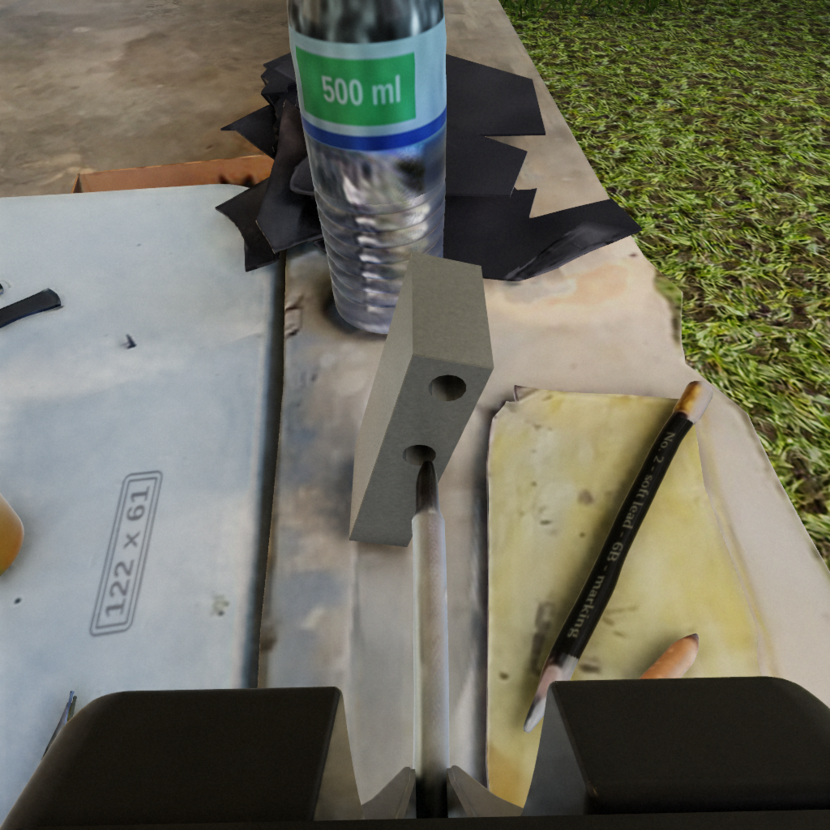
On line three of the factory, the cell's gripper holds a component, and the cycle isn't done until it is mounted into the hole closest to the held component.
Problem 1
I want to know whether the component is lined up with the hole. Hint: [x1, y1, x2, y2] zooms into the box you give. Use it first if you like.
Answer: [380, 390, 550, 560]
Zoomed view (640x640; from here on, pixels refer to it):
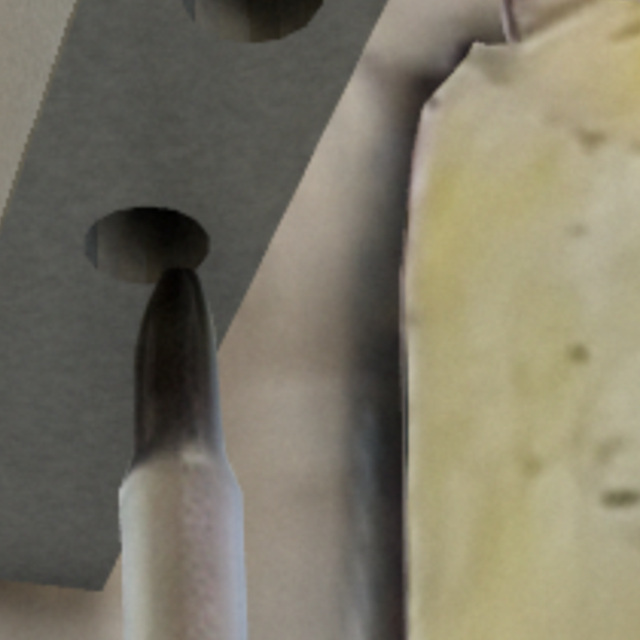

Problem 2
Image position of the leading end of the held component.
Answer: [179, 276]

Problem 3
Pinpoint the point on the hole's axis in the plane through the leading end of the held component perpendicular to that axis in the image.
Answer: [146, 262]

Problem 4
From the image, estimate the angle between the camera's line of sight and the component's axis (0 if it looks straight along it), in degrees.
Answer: 50°

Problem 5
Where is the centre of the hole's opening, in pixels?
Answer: [145, 246]

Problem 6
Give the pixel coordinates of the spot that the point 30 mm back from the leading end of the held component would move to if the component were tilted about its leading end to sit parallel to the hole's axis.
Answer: [187, 580]

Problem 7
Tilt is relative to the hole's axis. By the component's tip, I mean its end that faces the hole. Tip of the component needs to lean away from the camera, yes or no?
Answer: No

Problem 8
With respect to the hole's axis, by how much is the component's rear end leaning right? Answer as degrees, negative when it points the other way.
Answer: -1

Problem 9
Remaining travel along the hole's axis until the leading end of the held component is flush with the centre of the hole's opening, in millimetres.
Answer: 1.7 mm

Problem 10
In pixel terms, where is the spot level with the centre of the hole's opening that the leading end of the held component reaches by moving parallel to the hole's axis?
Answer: [179, 260]

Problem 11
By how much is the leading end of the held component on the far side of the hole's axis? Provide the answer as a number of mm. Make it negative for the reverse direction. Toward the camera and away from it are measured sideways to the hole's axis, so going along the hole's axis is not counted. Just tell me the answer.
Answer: +2.2

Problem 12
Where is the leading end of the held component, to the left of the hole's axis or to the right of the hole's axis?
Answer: right

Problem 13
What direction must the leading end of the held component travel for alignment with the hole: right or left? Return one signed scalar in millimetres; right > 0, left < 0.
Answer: -2.9

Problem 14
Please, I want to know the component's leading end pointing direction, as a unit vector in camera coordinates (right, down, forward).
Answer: [0.01, -0.71, 0.70]

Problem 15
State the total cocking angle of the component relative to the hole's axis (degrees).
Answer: 4°
